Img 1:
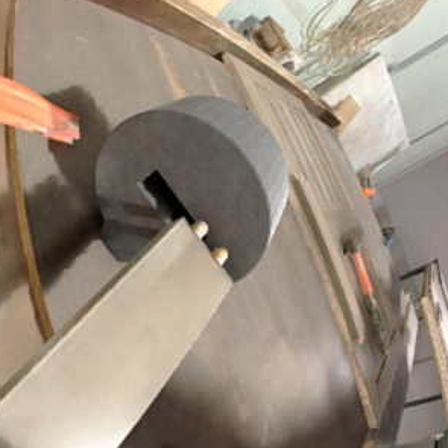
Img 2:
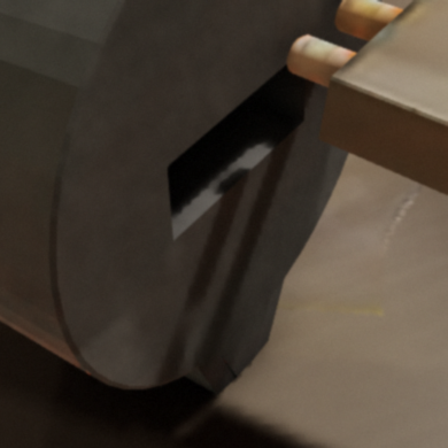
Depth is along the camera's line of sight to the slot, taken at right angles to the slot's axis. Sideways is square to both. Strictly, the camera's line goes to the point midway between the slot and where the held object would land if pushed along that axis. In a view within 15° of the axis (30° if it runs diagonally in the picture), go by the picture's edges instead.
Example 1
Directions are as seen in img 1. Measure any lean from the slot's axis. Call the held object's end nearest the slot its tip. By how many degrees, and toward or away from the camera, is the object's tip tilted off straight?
7 degrees, toward the camera.
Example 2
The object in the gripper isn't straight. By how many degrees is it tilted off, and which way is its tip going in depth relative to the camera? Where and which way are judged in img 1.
7°, tip toward the camera
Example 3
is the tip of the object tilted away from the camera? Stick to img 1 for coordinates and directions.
no
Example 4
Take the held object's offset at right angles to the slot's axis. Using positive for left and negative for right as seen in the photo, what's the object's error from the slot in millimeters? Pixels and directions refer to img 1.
-28.9 mm
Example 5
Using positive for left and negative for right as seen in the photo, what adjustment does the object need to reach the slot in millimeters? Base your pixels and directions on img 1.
+28.9 mm
